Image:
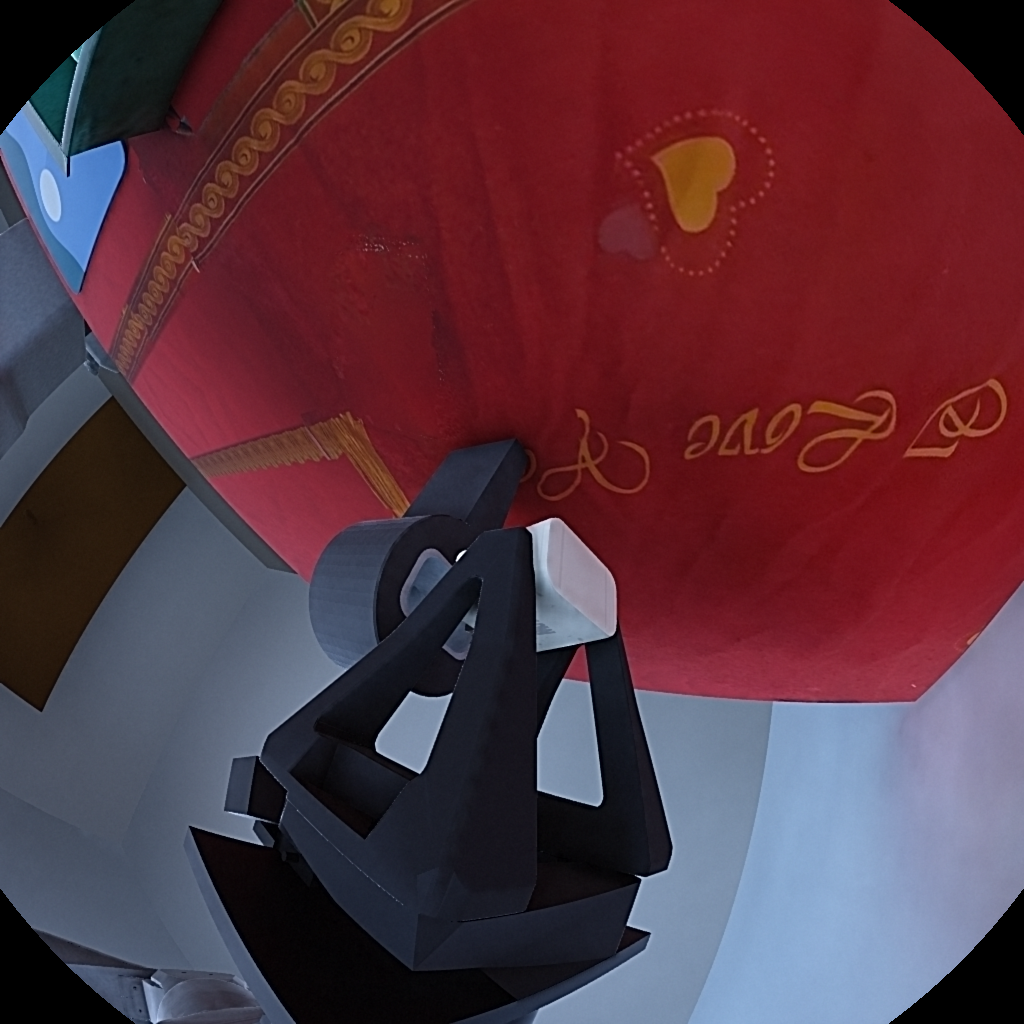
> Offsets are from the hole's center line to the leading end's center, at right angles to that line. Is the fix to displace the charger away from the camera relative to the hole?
Yes
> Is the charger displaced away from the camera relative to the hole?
No
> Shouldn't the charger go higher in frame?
Yes
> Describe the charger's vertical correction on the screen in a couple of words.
Move it up
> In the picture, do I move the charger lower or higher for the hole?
Move it higher in the picture.
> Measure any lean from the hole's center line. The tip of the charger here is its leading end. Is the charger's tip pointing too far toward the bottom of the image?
Yes
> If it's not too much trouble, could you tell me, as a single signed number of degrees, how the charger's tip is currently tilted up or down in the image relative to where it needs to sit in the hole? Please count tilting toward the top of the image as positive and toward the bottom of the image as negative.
-15°
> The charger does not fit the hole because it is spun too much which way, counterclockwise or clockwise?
counterclockwise
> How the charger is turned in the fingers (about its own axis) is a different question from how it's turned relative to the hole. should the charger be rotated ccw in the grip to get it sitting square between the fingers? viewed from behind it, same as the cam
yes
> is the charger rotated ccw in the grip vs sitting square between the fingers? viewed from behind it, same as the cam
no
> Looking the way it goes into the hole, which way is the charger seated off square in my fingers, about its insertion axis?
Clockwise
